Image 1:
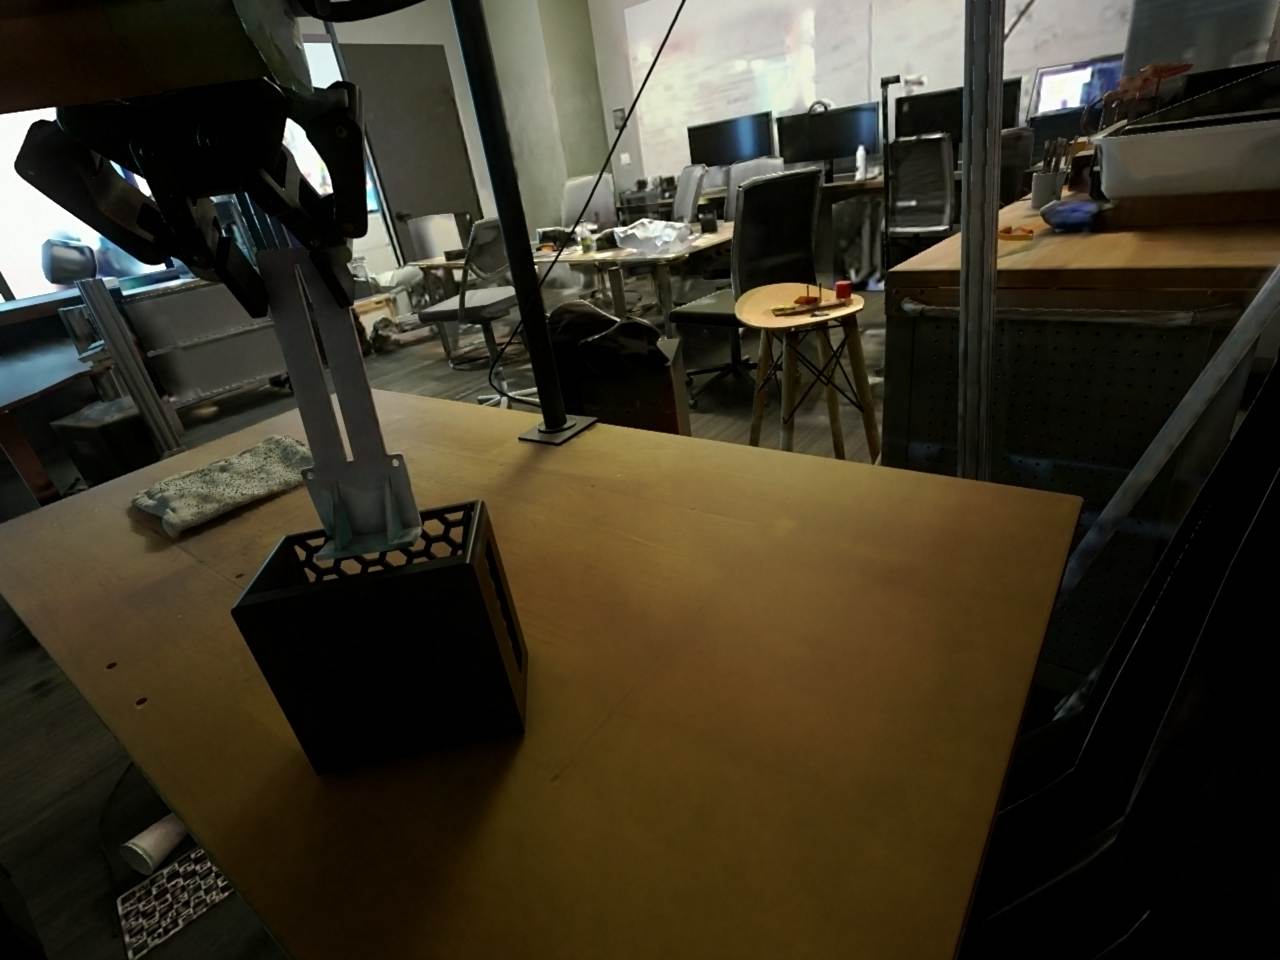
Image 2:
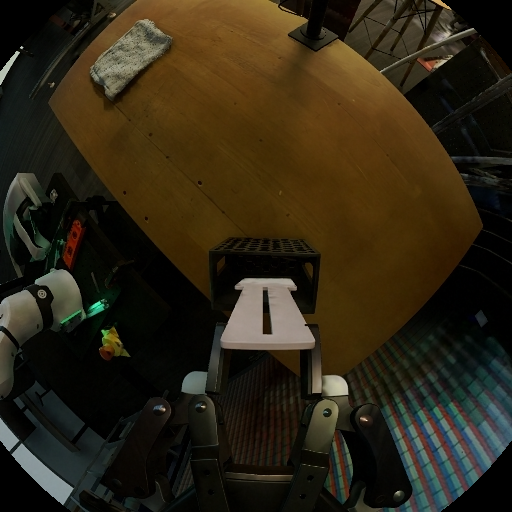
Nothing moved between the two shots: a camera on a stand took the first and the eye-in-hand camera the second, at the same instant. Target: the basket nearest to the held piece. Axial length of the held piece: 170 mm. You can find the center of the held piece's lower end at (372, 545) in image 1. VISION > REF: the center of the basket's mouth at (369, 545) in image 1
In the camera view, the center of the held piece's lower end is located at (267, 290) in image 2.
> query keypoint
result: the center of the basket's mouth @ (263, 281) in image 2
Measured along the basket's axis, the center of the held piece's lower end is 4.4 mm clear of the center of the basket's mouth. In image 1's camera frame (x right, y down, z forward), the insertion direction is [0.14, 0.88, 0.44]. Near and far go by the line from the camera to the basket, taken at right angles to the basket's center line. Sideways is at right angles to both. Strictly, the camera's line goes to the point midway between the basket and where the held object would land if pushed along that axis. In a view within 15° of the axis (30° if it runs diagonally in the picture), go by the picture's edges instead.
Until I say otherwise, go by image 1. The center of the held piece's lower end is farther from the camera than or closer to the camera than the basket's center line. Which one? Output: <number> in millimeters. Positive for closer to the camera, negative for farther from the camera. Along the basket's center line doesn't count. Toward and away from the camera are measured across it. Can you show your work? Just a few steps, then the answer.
Image 1: leading end at (372, 545), basket at (369, 545)
Image 2: leading end at (267, 290), basket at (263, 281)
Let g be the gap along the axis, d the offset away from image 1's camera, and s the offset to the right in image 1
s ≈ 1.3 mm
In image 1 it looks -0.6 mm out along the axis: 0.9 g + 0.44 d = -0.6
In image 2 it looks 9.7 mm out along the axis: 0.32 g - 0.83 d - 0.45 s = 9.7
Solving: g = 4.5 mm, d = -10.6 mm
=> 10.6
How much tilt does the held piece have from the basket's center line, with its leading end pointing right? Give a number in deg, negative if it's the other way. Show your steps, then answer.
Leading end at (372, 545)
50 mm back along its center line: (351, 465)
If it were straight, that would be at (343, 470)
The difference has a component of 10.0 px right
At about 1.91 px/mm, that's 10.0 / 1.91 = 5.2 mm
Its rear end leans asin(5.2 / 50) = 6° that way, so its leading end points left
=> -6
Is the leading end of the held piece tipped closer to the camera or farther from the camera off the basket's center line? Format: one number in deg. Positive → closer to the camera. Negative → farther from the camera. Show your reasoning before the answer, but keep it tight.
Leading end at (372, 545)
50 mm back along its center line: (351, 465)
If it were straight, that would be at (343, 470)
The difference has a component of 4.1 px farther from the camera
At about 0.59 px/mm, that's 4.1 / 0.59 = 6.9 mm
Its rear end leans asin(6.9 / 50) = 8° that way, so its leading end points closer to the camera
=> 8
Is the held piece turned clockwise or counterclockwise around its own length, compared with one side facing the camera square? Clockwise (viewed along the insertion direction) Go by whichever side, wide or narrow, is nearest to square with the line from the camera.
clockwise
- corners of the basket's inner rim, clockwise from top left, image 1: (286, 537), (475, 502), (464, 553), (245, 595)
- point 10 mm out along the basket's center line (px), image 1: (364, 531)
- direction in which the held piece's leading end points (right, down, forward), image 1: [0.12, 0.95, 0.29]
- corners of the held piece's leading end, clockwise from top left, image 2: (244, 277), (290, 278), (290, 301), (244, 301)
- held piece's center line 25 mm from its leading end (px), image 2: (268, 294)
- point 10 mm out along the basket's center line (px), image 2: (263, 284)
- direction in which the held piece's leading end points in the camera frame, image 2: [0.03, -0.04, 1.00]
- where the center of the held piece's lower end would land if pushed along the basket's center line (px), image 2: (267, 288)
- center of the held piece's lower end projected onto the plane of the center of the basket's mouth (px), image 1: (374, 551)
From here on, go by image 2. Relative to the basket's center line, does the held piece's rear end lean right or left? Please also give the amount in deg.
2 degrees right
